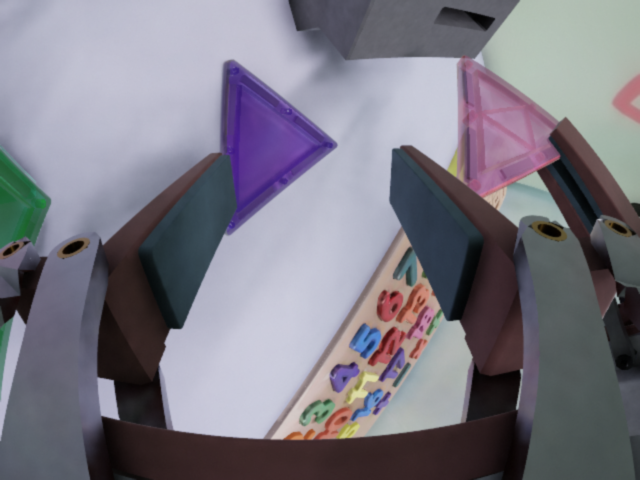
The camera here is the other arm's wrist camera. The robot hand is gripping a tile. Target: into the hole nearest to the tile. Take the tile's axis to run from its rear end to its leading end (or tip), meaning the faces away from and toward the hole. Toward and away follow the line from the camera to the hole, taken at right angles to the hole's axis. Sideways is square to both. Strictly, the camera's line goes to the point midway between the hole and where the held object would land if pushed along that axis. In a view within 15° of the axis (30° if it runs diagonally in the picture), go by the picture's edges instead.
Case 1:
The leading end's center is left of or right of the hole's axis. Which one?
left
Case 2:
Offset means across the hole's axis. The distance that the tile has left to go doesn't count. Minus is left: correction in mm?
14.6 mm
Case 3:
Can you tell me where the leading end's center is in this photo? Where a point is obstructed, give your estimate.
(460, 59)
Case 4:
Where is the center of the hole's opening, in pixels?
(467, 20)
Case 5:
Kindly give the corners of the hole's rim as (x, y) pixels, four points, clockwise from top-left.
(443, 6), (495, 18), (485, 31), (432, 23)
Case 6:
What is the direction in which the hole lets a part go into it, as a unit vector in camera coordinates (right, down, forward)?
[-0.44, -0.87, 0.21]
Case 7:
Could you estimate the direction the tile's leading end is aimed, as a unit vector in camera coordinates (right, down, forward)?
[-0.45, -0.87, 0.22]
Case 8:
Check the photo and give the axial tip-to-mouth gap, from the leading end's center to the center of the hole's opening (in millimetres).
16.8 mm
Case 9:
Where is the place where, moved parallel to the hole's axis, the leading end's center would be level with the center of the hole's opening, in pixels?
(435, 33)
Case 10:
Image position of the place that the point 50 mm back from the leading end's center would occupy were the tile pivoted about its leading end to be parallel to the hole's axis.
(537, 161)
